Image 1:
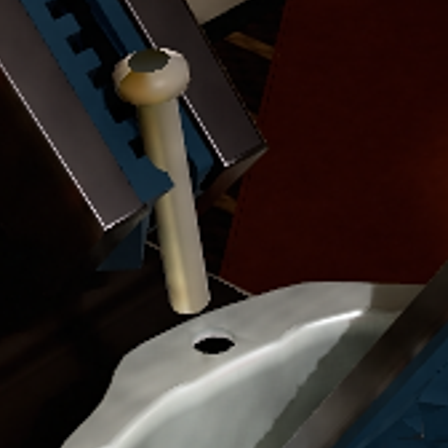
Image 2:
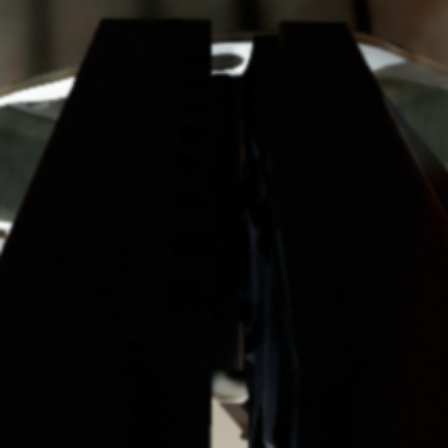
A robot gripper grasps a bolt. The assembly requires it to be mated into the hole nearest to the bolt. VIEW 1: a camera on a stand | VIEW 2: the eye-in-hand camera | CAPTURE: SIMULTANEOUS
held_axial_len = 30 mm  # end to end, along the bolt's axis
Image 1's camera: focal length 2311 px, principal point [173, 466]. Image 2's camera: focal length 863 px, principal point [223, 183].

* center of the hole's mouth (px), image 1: [213, 340]
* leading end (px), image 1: [190, 305]
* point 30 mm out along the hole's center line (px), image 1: [196, 89]
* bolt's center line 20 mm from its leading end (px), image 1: [163, 148]
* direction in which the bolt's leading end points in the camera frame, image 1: [0.14, 0.73, 0.67]
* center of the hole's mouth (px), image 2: [221, 62]
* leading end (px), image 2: [221, 78]
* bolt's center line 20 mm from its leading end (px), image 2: [219, 286]
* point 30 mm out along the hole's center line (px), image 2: [249, 365]
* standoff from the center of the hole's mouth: 3 mm
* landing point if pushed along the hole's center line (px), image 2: [218, 50]
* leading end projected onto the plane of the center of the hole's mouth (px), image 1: [192, 327]
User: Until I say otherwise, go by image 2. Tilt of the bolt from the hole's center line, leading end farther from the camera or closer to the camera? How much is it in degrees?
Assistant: 0.2° farther
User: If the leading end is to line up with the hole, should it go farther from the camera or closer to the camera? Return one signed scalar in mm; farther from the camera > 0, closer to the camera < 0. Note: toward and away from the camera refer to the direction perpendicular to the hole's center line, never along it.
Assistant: 3
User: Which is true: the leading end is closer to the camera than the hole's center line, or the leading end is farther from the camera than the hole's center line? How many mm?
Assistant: 3 mm closer
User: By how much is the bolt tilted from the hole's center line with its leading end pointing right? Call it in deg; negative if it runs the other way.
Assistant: 5.4
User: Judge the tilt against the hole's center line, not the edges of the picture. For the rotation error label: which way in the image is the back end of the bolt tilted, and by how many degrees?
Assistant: Left, 5.4°
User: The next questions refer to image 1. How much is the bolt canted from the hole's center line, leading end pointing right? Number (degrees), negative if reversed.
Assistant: 4.5
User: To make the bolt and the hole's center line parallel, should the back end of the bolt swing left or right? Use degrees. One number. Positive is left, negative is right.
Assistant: -4.5
